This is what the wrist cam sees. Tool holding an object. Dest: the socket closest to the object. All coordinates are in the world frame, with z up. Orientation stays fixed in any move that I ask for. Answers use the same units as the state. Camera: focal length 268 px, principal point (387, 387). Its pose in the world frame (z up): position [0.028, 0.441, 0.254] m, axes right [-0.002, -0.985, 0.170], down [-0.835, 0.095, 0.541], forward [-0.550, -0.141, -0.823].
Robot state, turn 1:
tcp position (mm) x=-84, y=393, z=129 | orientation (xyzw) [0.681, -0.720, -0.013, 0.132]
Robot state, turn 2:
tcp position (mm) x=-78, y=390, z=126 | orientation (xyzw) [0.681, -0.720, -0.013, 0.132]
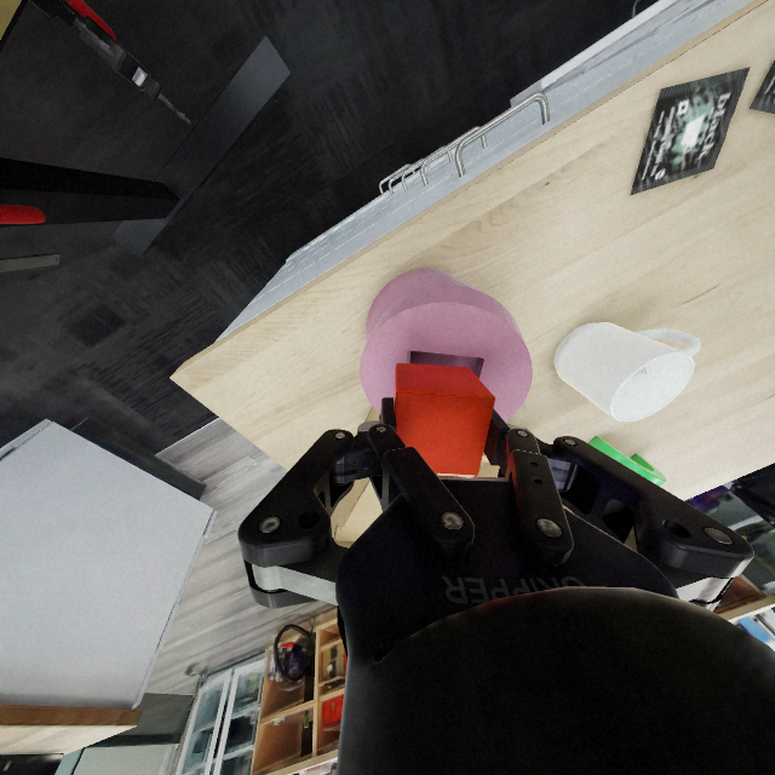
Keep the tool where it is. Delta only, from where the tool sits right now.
x=0, y=0, z=0

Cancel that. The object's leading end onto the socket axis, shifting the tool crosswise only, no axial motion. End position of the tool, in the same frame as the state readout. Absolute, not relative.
x=-75, y=383, z=129
